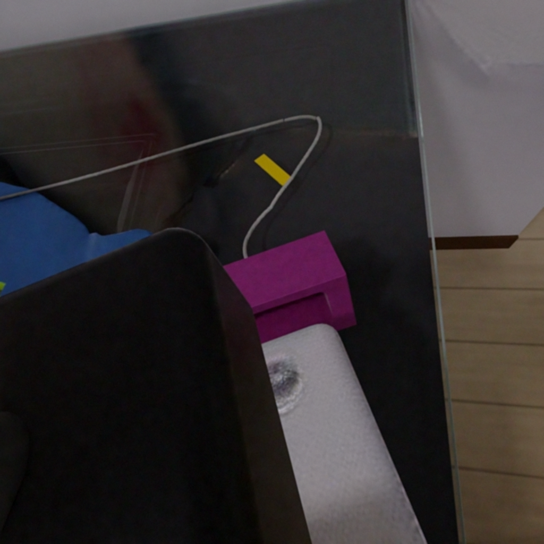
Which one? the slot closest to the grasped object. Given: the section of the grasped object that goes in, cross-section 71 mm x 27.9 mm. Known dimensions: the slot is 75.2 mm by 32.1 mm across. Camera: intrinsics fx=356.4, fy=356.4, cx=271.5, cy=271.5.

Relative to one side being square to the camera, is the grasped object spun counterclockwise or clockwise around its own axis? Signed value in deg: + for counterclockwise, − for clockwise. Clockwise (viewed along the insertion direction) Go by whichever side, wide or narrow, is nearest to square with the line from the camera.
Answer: 10

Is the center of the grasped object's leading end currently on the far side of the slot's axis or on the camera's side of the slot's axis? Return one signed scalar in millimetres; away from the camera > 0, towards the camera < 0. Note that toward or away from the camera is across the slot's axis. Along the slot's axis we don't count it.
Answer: -15.7

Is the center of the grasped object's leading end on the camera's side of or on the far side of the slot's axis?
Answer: Camera's side

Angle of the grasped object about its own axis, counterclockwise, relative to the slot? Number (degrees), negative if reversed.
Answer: 2

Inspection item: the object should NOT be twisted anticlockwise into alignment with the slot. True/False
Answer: True

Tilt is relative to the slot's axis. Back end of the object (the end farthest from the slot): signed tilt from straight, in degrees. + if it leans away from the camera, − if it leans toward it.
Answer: -4°

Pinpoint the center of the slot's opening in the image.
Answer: (277, 322)

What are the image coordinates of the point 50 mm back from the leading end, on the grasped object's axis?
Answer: (297, 431)

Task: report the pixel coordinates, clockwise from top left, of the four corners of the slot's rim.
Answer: (217, 326), (325, 289), (333, 318), (234, 352)

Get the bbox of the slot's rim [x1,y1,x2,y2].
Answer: [217, 289, 333, 352]

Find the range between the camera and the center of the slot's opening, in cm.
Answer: 24.6 cm

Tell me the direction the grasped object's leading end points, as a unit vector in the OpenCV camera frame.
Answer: [-0.17, -0.61, 0.78]

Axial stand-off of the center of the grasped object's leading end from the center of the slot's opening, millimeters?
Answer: 33.1 mm

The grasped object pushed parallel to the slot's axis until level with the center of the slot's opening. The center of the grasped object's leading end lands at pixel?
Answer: (269, 308)

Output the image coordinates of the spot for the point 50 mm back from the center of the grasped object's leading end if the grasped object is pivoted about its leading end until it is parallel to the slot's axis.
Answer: (298, 434)
